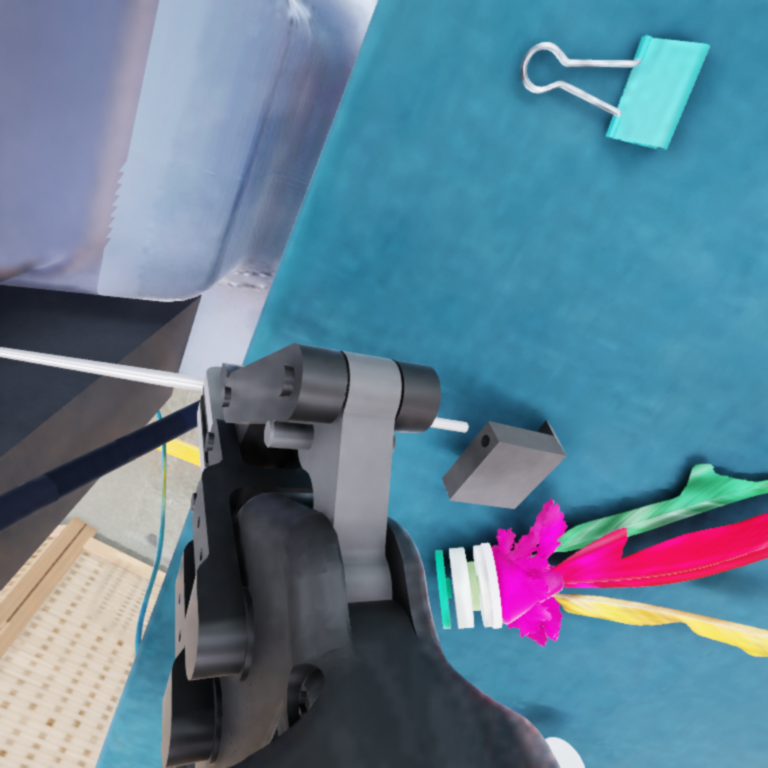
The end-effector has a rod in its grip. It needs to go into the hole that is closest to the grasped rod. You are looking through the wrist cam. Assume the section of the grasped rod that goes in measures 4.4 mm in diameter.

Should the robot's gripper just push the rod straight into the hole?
No. Swing the rod's rear end 2 degrees toward the top of the picture and 4 degrees nearer to the camera, pivoting on its leading end. Shift the rod 4 mm toward the bottom of the picture and 7 mm nearer to the camera. Then slide it straight in.
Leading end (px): (466, 427)
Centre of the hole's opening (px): (485, 440)
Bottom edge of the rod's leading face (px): (465, 432)
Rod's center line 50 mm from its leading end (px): (357, 409)
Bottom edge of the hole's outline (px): (484, 447)
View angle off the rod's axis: 57 degrees
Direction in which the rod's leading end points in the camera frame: [0.90, 0.17, 0.39]
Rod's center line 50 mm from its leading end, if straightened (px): (362, 405)
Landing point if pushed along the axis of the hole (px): (477, 429)
